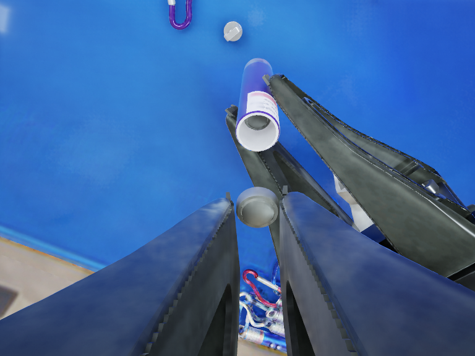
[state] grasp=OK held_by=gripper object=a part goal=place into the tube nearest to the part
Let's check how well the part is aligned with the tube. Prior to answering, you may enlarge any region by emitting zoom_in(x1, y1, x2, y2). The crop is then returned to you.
zoom_in(150, 60, 320, 230)
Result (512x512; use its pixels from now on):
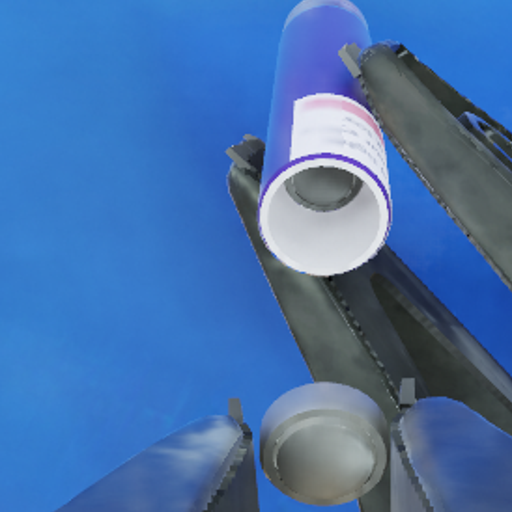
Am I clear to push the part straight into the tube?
Yes. It's lined up and straight, so push it straight in.
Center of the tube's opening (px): (323, 218)
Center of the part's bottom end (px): (323, 431)
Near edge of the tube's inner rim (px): (322, 164)
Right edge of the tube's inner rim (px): (380, 216)
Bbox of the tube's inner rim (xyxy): [267, 165, 379, 268]
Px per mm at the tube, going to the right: 10.5
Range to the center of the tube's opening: 10.8 cm
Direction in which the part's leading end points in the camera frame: [0.03, -0.54, 0.84]
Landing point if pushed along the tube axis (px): (320, 221)
